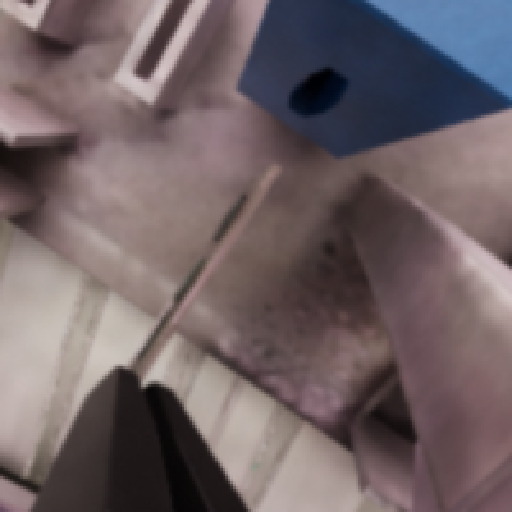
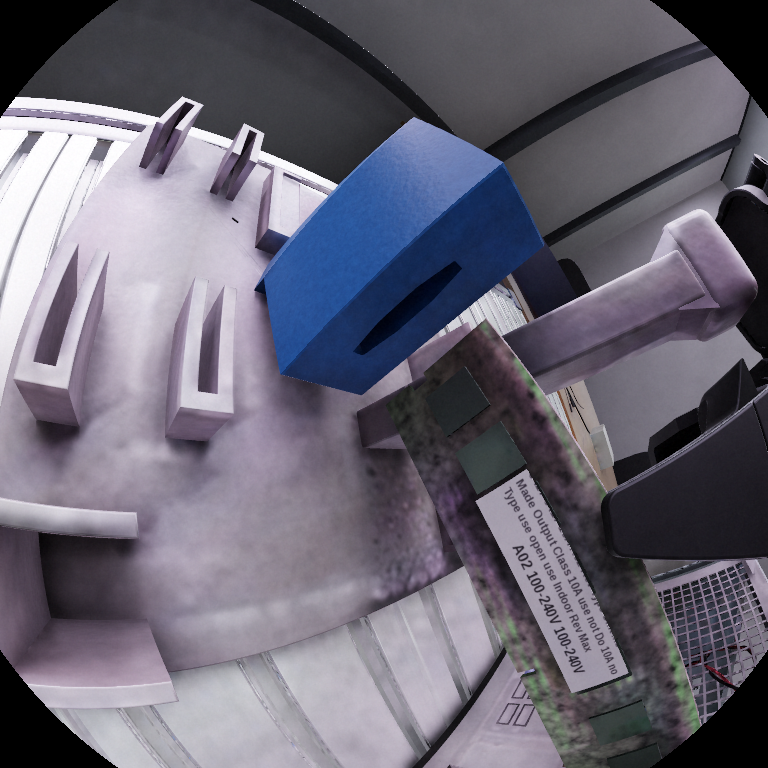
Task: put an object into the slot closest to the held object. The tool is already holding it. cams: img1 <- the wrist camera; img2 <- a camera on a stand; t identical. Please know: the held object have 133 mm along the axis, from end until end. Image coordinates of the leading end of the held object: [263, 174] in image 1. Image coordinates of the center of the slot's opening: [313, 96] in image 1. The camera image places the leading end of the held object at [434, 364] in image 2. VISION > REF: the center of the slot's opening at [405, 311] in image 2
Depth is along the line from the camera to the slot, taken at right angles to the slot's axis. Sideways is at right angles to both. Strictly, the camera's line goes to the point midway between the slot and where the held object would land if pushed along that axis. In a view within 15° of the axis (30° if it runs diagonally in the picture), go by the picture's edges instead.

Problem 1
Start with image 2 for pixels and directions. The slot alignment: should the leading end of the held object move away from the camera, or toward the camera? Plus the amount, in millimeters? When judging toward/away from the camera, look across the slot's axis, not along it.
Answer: 0.3 mm toward

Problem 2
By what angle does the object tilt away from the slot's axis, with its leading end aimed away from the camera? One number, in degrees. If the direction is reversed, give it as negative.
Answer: +1

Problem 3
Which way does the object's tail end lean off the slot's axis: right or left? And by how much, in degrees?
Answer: 3 degrees right

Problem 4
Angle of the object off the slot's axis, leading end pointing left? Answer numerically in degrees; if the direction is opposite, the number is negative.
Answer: +3
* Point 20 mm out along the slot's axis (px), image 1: [254, 184]
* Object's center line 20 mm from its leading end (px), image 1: [207, 259]
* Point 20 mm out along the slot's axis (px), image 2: [439, 372]
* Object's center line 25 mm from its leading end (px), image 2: [491, 459]
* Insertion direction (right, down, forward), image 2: [-0.34, -0.80, 0.50]
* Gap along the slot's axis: 17.5 mm
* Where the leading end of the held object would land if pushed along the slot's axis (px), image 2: [405, 312]
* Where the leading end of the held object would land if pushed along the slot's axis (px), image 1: [314, 97]
